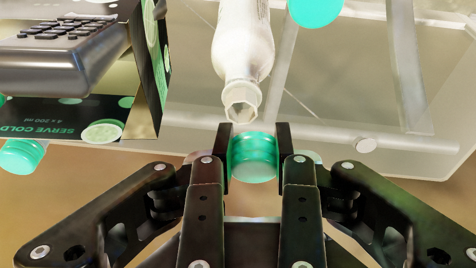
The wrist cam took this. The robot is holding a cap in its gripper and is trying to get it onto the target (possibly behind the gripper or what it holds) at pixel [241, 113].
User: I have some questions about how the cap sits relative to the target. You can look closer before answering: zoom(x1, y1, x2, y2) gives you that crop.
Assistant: zoom(180, 80, 310, 210)
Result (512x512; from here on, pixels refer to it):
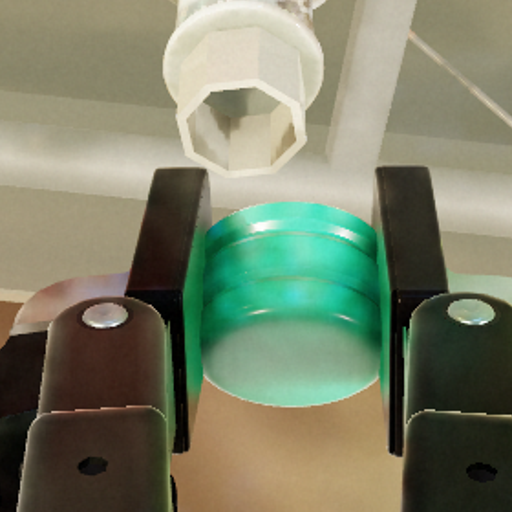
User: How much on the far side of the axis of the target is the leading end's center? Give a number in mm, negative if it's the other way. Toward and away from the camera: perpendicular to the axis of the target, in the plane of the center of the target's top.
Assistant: -3.3
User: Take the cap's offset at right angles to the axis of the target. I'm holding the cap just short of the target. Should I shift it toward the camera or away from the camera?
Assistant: I should shift it away from the camera.
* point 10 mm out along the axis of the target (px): (239, 173)
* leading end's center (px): (290, 256)
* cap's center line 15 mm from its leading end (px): (291, 353)
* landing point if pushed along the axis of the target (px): (288, 114)
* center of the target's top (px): (241, 130)
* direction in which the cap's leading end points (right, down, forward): [0.03, -0.80, 0.60]
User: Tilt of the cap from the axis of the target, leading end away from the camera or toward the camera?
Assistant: toward
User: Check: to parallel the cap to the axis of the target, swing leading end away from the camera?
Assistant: yes
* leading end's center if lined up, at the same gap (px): (237, 272)
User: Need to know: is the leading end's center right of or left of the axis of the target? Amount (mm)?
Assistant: right, 7.3 mm
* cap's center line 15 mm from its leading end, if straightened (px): (292, 342)
